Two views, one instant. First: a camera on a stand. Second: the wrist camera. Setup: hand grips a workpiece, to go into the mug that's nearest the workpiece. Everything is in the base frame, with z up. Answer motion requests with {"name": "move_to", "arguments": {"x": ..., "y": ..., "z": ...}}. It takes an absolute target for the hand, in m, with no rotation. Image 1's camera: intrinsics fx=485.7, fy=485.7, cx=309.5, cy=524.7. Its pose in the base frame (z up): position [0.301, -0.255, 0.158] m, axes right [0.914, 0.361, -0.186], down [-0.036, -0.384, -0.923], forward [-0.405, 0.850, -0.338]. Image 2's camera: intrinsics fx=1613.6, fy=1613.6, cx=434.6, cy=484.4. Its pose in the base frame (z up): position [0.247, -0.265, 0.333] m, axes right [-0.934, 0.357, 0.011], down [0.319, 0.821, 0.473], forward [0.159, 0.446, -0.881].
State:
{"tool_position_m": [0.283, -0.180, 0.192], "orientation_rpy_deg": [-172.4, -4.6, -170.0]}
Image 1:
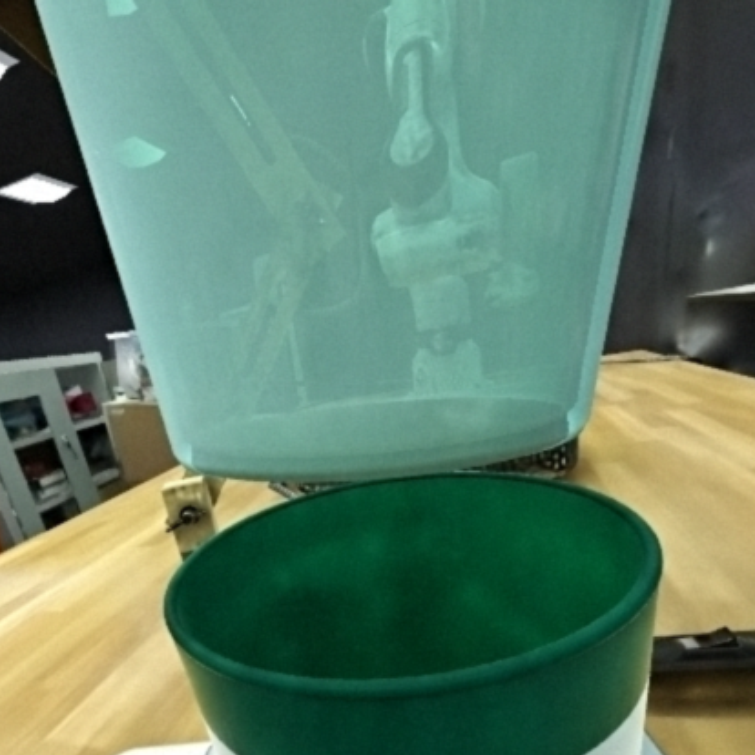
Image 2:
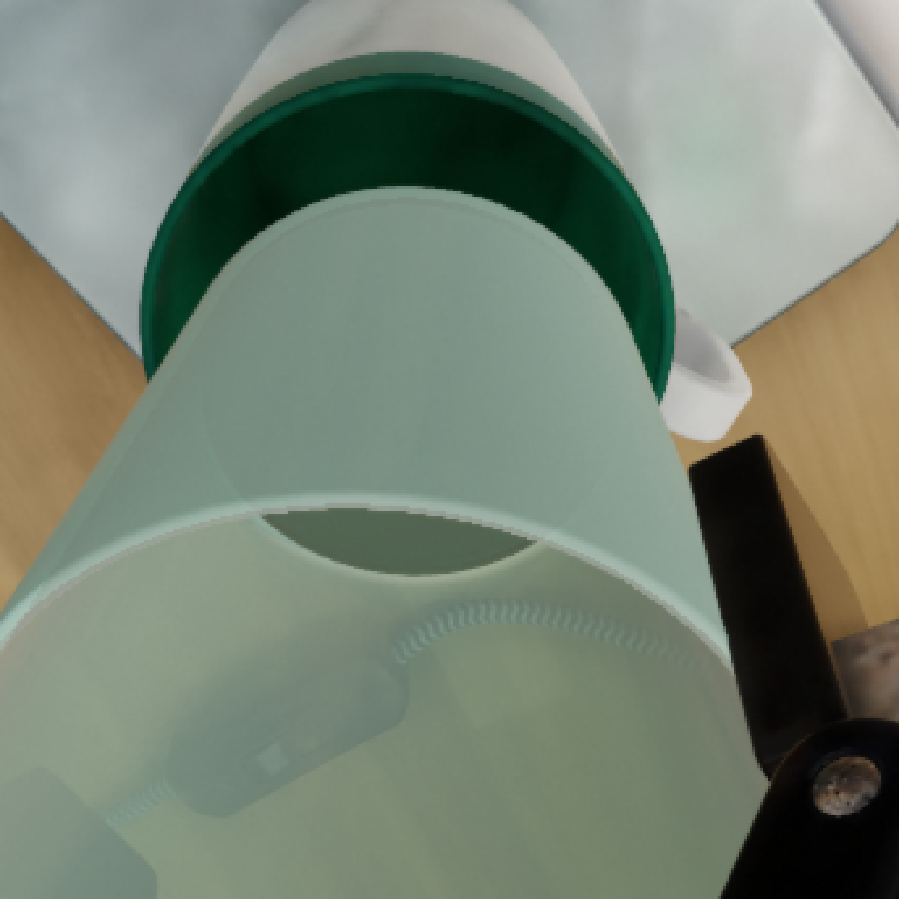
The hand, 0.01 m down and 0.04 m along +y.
{"name": "move_to", "arguments": {"x": 0.283, "y": -0.140, "z": 0.182}}

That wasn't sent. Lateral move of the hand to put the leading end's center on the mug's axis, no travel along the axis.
{"name": "move_to", "arguments": {"x": 0.283, "y": -0.180, "z": 0.192}}
